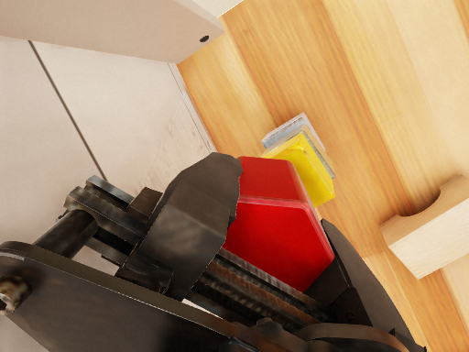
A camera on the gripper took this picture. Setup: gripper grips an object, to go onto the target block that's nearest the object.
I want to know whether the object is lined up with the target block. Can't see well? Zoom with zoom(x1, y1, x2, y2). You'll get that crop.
zoom(80, 100, 330, 350)
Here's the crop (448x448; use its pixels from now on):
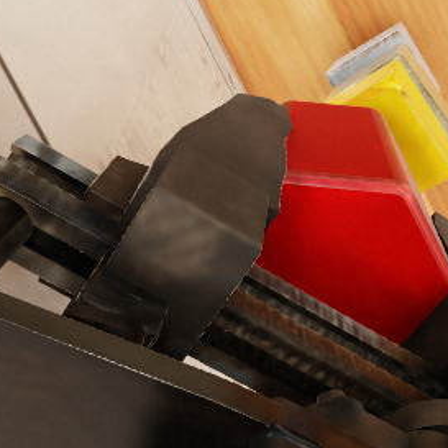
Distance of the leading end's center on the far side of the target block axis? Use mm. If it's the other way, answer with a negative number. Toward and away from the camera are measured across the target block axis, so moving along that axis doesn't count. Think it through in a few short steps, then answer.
Leading end at (323, 179), target block at (373, 156)
Gap along the axis ≈ 8.5 mm
Pushed straight on, it lands at (328, 167)
Its miss has a component of 25.5 px to the far side
Scale that way ≈ 3.8 px/mm
Offset = 25.5 / 3.8 = 6.7 mm
Answer: 6.7
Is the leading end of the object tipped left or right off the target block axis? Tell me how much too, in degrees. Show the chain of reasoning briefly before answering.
Leading end at (323, 179)
30 mm back along its center line: (326, 247)
If it were straight, that would be at (296, 237)
The difference has a component of 31.3 px right
At about 5.48 px/mm, that's 31.3 / 5.48 = 5.7 mm
Its back end leans asin(5.7 / 30) = 11° that way, so its leading end points left
Answer: left, 11°
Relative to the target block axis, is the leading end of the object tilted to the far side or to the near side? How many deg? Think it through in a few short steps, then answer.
Leading end at (323, 179)
30 mm back along its center line: (326, 247)
If it were straight, that would be at (296, 237)
The difference has a component of 0.2 px to the far side
At about 4.8 px/mm, that's 0.2 / 4.8 = 0.0 mm
Its back end leans asin(0.0 / 30) = 0° that way
Answer: 0°
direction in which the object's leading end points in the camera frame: [0.06, -0.34, 0.94]
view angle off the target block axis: 19°
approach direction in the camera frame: [0.24, -0.28, 0.93]
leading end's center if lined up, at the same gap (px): (370, 167)
